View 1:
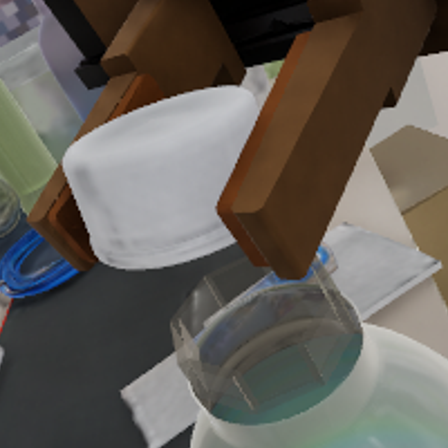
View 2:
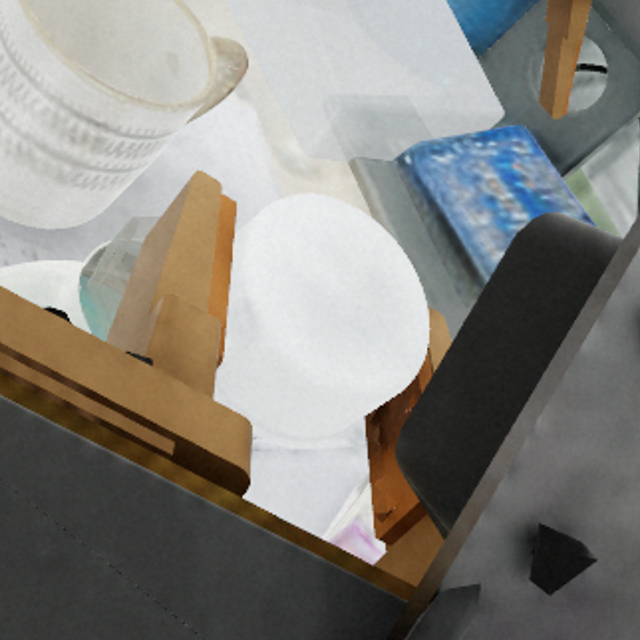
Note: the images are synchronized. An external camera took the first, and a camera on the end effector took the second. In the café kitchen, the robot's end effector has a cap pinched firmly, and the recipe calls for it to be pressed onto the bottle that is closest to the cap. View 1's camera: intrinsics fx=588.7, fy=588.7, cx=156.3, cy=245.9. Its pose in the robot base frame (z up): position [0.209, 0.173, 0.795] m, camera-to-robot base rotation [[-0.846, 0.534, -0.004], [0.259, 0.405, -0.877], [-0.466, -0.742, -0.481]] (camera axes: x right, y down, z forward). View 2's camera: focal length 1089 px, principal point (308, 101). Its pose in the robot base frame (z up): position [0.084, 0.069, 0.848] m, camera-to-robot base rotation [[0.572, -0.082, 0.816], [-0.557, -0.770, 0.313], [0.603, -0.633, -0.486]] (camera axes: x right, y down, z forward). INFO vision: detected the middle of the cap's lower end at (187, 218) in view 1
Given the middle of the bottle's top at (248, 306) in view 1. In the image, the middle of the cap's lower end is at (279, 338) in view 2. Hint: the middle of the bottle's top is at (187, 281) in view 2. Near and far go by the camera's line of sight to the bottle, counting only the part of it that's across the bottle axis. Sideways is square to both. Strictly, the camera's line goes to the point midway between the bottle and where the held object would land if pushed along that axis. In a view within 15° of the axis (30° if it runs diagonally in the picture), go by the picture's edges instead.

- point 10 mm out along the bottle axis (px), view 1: (218, 253)
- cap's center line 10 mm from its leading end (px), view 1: (166, 159)
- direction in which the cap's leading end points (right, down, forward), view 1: [0.33, 0.86, 0.39]
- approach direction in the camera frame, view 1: [0.47, 0.74, 0.48]
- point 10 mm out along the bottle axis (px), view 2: (225, 242)
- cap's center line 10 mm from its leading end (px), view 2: (318, 308)
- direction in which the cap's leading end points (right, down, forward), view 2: [-0.54, 0.53, 0.65]
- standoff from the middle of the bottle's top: 8.6 mm
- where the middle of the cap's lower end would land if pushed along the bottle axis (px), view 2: (243, 370)
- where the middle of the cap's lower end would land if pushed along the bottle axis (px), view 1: (211, 259)
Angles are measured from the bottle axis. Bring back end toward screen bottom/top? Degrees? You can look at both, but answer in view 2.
Toward screen top, 2°
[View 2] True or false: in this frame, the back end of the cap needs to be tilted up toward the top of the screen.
True
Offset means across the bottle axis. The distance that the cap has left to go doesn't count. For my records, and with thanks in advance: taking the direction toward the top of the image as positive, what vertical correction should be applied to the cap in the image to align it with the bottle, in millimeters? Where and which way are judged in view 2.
+14.8 mm
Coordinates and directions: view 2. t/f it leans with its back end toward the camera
true
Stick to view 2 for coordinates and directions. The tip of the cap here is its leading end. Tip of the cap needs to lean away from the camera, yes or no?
No
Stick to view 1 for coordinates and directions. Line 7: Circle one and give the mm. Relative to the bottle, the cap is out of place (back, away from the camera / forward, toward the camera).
Back, away from the camera, 15.3 mm
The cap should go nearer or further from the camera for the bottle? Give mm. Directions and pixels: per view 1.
Nearer, 15.3 mm.
